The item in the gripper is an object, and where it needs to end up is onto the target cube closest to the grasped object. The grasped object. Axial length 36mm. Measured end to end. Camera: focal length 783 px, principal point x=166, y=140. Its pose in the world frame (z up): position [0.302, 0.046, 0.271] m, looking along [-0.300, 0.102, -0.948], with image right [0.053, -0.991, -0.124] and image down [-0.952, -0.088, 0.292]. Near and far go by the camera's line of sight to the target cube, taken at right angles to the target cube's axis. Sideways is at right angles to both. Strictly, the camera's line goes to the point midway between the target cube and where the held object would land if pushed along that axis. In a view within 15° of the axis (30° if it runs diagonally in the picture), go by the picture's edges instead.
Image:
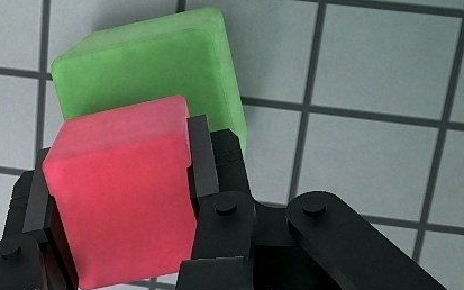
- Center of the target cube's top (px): x=145, y=124
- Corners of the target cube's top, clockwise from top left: x=48, y=64, x=207, y=30, x=241, y=182, x=89, y=209
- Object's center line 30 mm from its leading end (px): x=130, y=206
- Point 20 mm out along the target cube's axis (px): x=134, y=144
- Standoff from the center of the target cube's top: 10 mm
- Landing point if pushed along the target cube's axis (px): x=143, y=153
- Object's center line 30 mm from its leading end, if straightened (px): x=119, y=203
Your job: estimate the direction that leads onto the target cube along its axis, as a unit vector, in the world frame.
[0.00, 0.00, -1.00]
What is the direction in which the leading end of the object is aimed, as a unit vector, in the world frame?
[0.02, 0.10, -1.00]
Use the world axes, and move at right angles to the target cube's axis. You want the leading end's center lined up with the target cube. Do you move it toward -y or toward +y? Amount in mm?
0 mm
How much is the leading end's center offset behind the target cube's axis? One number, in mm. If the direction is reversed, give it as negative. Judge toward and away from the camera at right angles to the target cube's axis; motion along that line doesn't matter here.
+9
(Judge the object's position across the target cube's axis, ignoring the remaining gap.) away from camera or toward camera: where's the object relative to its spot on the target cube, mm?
away from camera, 9 mm
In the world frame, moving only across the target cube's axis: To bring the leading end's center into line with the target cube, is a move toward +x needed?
Yes
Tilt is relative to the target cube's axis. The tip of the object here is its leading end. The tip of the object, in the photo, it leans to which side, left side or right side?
left
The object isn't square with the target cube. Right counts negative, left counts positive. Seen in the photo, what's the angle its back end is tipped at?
-6°
